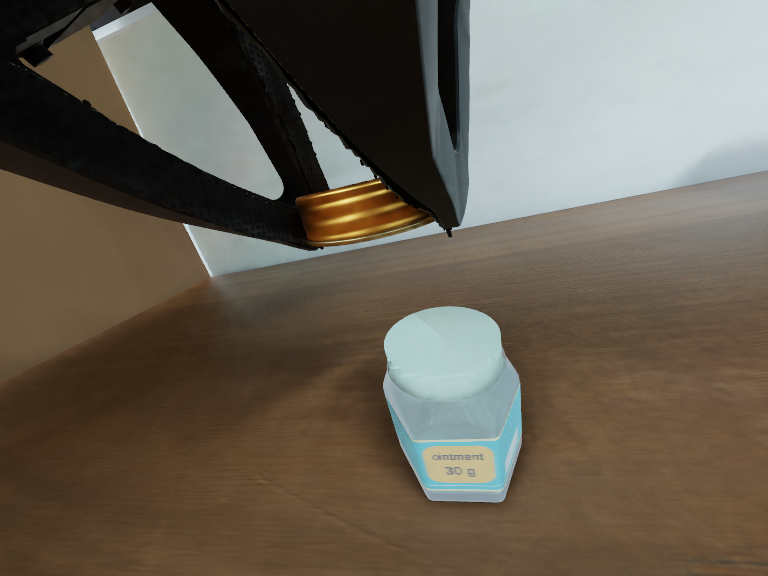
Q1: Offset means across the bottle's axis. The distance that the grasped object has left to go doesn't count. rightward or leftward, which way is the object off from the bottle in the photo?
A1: leftward
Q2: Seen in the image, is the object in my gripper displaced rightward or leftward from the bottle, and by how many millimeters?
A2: Leftward, 11.0 mm
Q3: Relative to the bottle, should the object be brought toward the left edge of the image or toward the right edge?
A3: It should be brought toward the right edge.
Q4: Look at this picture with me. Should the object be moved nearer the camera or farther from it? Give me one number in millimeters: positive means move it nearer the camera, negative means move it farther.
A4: +6.6 mm
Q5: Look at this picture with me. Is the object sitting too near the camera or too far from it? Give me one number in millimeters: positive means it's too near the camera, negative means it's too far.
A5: -6.6 mm
